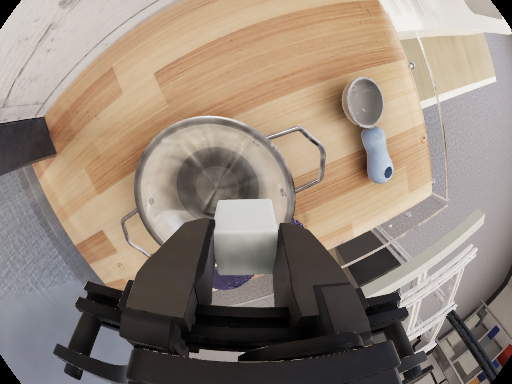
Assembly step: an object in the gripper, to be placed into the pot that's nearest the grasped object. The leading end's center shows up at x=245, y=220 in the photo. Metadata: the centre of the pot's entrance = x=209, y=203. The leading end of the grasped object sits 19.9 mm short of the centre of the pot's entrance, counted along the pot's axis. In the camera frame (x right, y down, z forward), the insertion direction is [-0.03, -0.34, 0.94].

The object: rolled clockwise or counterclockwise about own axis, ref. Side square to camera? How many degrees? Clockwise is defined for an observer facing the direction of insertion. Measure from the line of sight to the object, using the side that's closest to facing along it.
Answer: 2 deg counterclockwise
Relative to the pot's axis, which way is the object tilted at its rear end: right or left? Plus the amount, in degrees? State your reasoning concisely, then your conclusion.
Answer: Leading end at x=245, y=220
20 mm back along its center line: x=245, y=249
If it were straight, that would be at x=244, y=244
The difference has a component of 2.6 px right
At about 2.51 px/mm, that's 2.6 / 2.51 = 1.0 mm
Its rear end leans asin(1.0 / 20) = 3° that way, so its leading end points left
Answer: 3 deg right
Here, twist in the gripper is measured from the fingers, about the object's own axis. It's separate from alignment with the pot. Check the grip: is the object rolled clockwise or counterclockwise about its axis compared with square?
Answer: Counterclockwise
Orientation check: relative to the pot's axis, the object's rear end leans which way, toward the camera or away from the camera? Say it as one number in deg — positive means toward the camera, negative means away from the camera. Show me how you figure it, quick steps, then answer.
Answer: Leading end at x=245, y=220
20 mm back along its center line: x=245, y=249
If it were straight, that would be at x=244, y=244
The difference has a component of 5.2 px away from the camera
At about 2.07 px/mm, that's 5.2 / 2.07 = 2.5 mm
Its rear end leans asin(2.5 / 20) = 7° that way, so its leading end points toward the camera
Answer: -7
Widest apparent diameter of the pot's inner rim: 153 px
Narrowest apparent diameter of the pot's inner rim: 139 px
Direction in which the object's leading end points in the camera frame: [-0.04, -0.47, 0.88]
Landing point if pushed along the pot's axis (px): x=245, y=203
